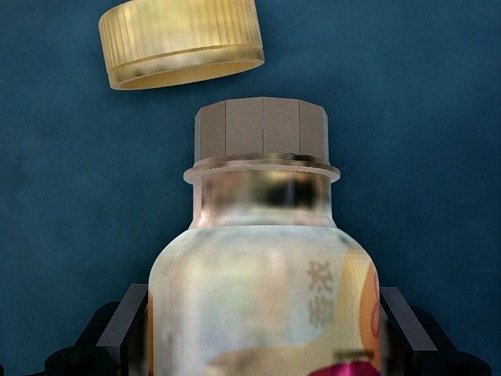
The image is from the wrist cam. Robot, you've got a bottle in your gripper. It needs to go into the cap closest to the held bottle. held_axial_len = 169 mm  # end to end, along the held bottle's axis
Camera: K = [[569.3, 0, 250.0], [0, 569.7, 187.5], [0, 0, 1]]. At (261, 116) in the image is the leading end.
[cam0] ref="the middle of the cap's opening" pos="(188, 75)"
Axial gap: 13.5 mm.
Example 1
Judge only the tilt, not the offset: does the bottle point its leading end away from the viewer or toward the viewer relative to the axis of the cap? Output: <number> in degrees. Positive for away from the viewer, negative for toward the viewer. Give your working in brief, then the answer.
If it were straight, the bottle would be seen about 89° from end-on
It's seen about 74° from end-on
Its rear end leans 89 - 74 = 15° toward the viewer, so its leading end points away from the viewer
So: 15

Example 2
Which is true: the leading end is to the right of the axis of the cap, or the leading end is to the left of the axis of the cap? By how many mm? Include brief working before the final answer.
Leading end at (261, 116), cap at (188, 75)
Gap along the axis ≈ 13.5 mm
Pushed straight in, it lands at (252, 64)
Its miss has a component of 64.5 px to the right
Scale that way ≈ 3.9 px/mm
Offset = 64.5 / 3.9 = 16.5 mm
So: 16.5 mm right

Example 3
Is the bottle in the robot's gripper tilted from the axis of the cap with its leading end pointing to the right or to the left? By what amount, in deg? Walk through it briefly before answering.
Leading end at (261, 116)
50 mm back along its center line: (263, 314)
If it were straight, that would be at (292, 302)
The difference has a component of 32.4 px to the left
At about 3.89 px/mm, that's 32.4 / 3.89 = 8.3 mm
Its rear end leans asin(8.3 / 50) = 10° that way, so its leading end points to the right
So: 10 degrees right

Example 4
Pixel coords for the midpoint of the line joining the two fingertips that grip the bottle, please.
(263, 323)

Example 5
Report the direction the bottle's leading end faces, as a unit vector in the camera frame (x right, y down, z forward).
[-0.01, -0.99, 0.15]

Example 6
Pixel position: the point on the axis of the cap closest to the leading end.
(198, 127)
